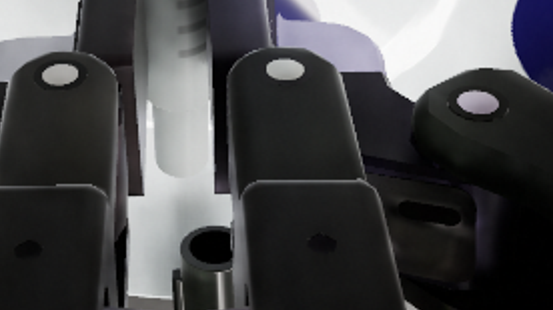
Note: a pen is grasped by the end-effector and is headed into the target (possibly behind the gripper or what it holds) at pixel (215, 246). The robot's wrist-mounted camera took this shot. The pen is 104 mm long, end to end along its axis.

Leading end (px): (181, 156)
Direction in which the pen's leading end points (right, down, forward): [0.08, 0.65, 0.75]
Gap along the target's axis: 21.0 mm
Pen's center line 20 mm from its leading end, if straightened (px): (177, 50)
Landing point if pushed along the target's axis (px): (185, 255)
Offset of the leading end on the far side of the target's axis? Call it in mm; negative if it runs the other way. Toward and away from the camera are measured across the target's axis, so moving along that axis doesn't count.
-2.2
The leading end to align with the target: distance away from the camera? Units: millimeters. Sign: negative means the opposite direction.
2.2
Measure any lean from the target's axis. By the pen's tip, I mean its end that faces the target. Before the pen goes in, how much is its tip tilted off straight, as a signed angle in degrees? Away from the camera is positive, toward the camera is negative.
+16°
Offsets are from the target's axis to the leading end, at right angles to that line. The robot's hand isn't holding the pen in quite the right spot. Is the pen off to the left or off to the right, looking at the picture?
It's off to the left.
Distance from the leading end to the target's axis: 5.6 mm
